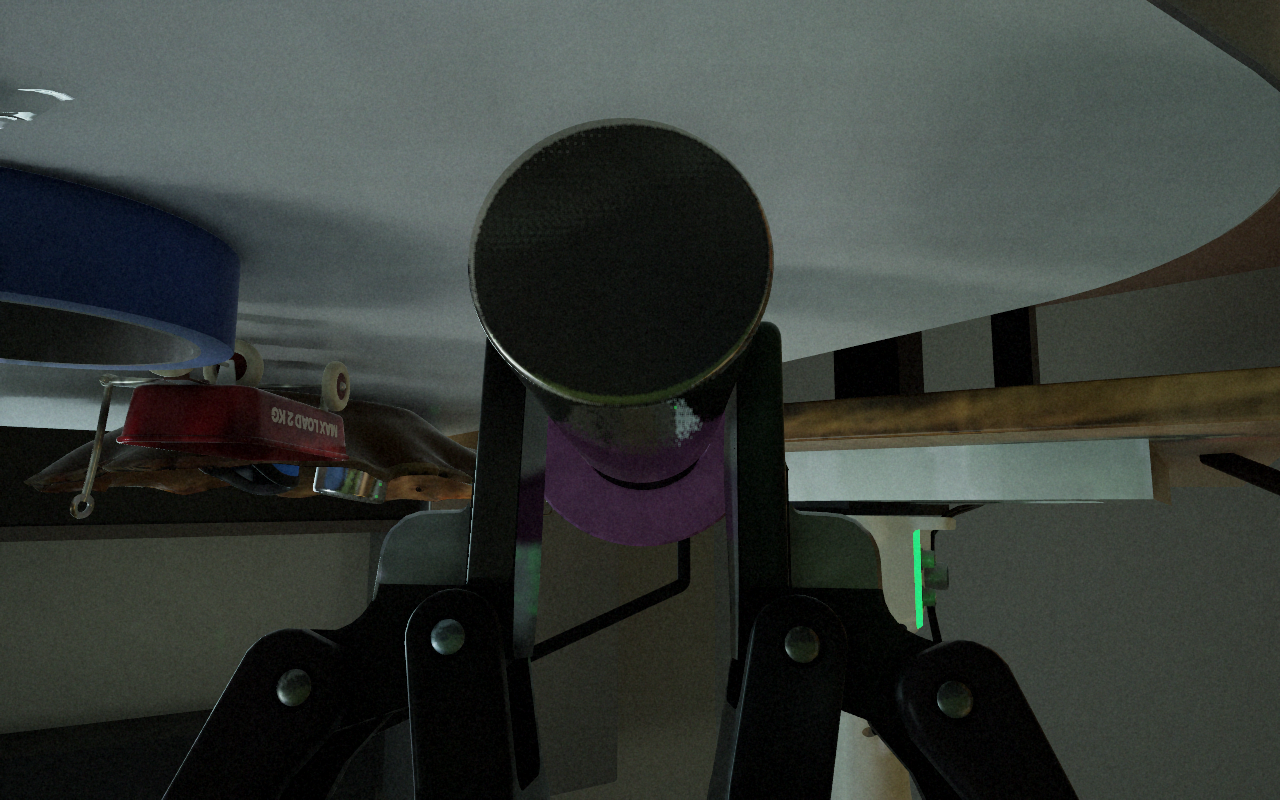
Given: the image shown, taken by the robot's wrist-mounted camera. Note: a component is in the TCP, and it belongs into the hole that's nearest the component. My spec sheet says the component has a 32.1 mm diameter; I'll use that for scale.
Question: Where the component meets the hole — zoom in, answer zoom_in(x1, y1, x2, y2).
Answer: zoom_in(430, 200, 860, 630)
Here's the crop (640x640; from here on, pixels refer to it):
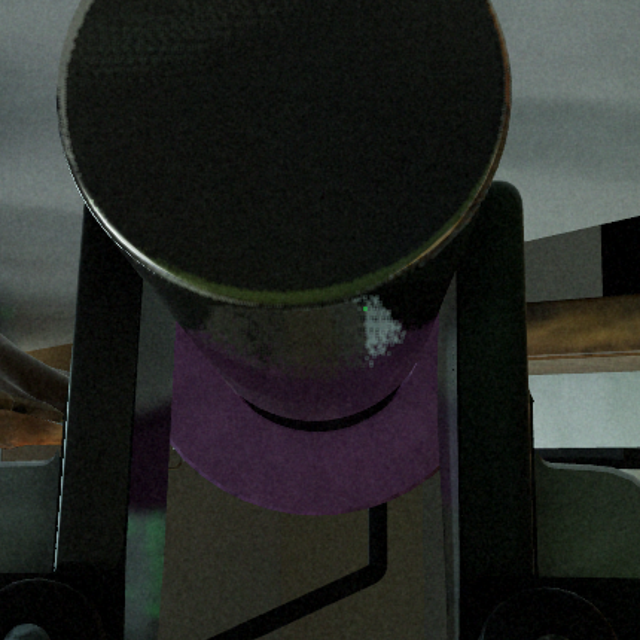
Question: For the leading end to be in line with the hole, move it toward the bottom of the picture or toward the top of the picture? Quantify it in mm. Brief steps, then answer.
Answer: Leading end at [314, 303], hole at [317, 325]
Gap along the axis ≈ 30.7 mm
Pushed straight in, it lands at [315, 329]
Its miss has a component of 3.6 px toward the bottom of the picture
Scale that way ≈ 6.14 px/mm
Offset = 3.6 / 6.14 = 0.6 mm
Final answer: Up, 0.6 mm
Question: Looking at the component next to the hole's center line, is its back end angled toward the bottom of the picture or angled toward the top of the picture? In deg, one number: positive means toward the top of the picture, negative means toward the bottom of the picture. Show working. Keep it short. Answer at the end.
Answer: Leading end at [314, 303]
50 mm back along its center line: [300, 204]
If it were straight, that would be at [310, 233]
The difference has a component of 28.6 px toward the top of the picture
At about 10.29 px/mm, that's 28.6 / 10.29 = 2.8 mm
Its back end leans asin(2.8 / 50) = 3° that way, so its leading end points toward the bottom of the picture
Final answer: 3
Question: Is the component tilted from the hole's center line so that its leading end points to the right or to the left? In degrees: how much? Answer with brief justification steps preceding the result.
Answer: Leading end at [314, 303]
50 mm back along its center line: [300, 204]
If it were straight, that would be at [310, 233]
The difference has a component of 10.7 px to the left
At about 10.49 px/mm, that's 10.7 / 10.49 = 1.0 mm
Its back end leans asin(1.0 / 50) = 1° that way, so its leading end points to the right
Final answer: Right, 1 degree
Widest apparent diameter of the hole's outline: 211 px
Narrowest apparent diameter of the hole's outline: 208 px
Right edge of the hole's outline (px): [422, 325]
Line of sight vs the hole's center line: 7 degrees
